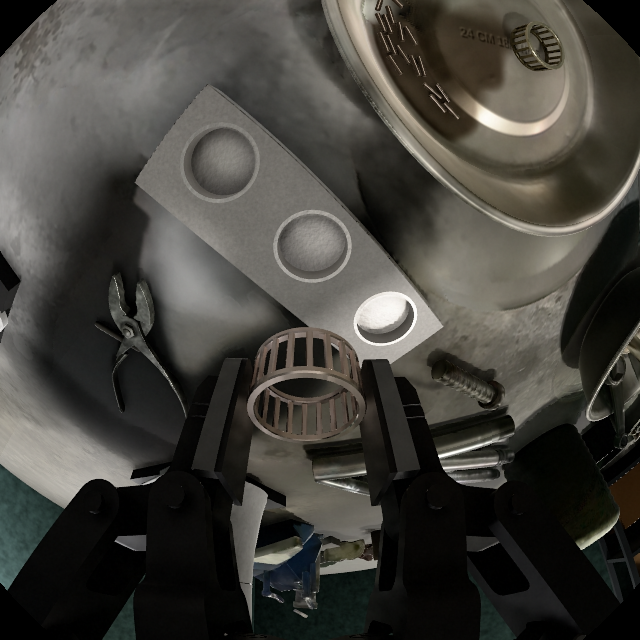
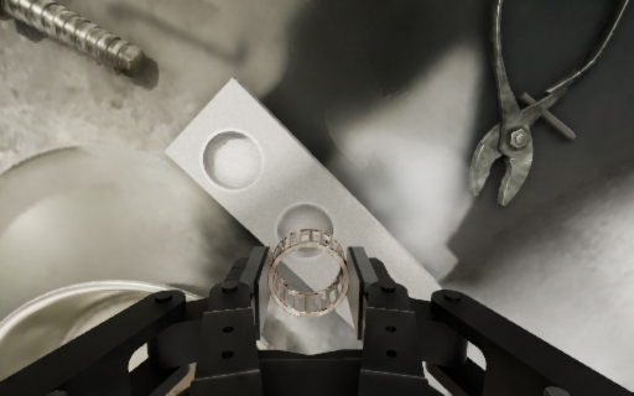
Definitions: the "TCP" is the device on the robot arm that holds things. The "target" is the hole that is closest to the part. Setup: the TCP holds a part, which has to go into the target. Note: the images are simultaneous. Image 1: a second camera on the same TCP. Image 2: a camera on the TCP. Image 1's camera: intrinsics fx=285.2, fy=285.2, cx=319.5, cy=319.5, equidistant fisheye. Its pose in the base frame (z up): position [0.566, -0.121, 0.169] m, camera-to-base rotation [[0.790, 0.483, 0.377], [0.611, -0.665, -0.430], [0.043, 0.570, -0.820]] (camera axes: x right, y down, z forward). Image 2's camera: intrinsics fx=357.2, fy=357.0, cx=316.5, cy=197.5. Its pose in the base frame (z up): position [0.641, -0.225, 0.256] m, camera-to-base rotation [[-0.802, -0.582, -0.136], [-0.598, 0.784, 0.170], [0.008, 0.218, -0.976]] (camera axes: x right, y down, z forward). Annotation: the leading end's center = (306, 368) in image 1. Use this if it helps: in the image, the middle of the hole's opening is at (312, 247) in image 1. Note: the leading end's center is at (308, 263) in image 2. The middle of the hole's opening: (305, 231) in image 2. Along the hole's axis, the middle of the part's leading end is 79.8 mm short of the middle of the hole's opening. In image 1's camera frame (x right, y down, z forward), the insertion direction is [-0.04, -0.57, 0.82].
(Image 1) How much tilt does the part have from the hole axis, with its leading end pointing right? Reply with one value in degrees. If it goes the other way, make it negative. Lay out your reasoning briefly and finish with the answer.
Leading end at (306, 368)
10 mm back along its center line: (306, 392)
If it were straight, that would be at (307, 392)
The difference has a component of 0.6 px left
At about 3.4 px/mm, that's 0.6 / 3.4 = 0.2 mm
Its back end leans asin(0.2 / 10) = 1° that way, so its leading end points right
=> 1
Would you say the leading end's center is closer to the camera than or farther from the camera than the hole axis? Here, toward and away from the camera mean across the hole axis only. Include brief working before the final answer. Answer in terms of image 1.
Image 1: leading end at (306, 368), hole at (312, 247)
Image 2: leading end at (308, 263), hole at (305, 231)
Let g be the gap along the axis, d the offset away from image 1's camera, and s the offset to the right in image 1
s ≈ -3.8 mm
In image 1 it looks 37.4 mm out along the axis: 0.35 g + 0.94 d + 0.03 s = 37.4
In image 2 it looks 14.4 mm out along the axis: 0.31 g - 0.95 d + 0.1 s = 14.4
Solving: g = 79.4 mm, d = 10.3 mm
=> farther
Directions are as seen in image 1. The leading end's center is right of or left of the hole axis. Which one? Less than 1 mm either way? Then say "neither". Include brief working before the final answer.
Leading end at (306, 368), hole at (312, 247)
Gap along the axis ≈ 79.8 mm
Pushed straight in, it lands at (306, 265)
Its miss has a component of 6.9 px left
Scale that way ≈ 1.84 px/mm
Offset = 6.9 / 1.84 = 3.8 mm
=> left
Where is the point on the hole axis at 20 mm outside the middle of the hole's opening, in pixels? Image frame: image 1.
(313, 262)
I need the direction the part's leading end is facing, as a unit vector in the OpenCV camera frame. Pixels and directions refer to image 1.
[-0.03, -0.57, 0.82]
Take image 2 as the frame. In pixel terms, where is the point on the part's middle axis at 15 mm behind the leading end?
(308, 277)
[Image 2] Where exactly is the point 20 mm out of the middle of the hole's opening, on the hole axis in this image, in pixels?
(304, 241)
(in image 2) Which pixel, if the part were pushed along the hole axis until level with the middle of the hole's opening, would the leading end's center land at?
(310, 216)
